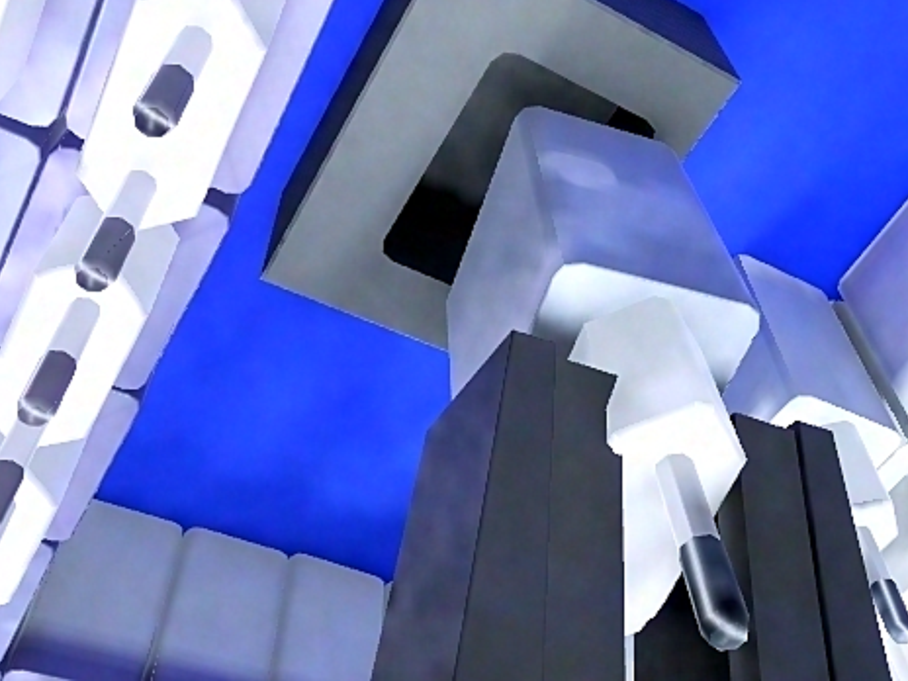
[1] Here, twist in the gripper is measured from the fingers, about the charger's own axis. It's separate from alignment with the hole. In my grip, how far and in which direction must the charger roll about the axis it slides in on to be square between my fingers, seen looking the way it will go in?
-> 6° clockwise
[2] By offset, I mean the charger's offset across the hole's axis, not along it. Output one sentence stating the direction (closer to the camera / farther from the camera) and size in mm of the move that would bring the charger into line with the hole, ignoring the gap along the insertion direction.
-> Move it 1.9 mm closer to the camera.
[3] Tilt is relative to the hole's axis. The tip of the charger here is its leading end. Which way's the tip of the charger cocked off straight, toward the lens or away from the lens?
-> Away
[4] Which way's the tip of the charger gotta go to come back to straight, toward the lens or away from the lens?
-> Toward
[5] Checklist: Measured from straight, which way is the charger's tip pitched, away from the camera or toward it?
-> The tip is pitched 3° away from the camera.
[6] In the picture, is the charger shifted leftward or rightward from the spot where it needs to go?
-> It's shifted rightward.
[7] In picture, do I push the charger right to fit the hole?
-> No
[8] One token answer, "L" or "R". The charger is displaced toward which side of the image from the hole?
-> R
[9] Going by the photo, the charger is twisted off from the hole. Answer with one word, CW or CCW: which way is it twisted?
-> CCW
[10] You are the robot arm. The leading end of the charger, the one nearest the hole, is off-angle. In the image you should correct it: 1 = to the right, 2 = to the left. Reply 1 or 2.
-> 1
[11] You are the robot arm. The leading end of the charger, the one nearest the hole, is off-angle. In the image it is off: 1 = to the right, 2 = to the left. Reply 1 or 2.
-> 2
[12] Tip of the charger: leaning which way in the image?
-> Left
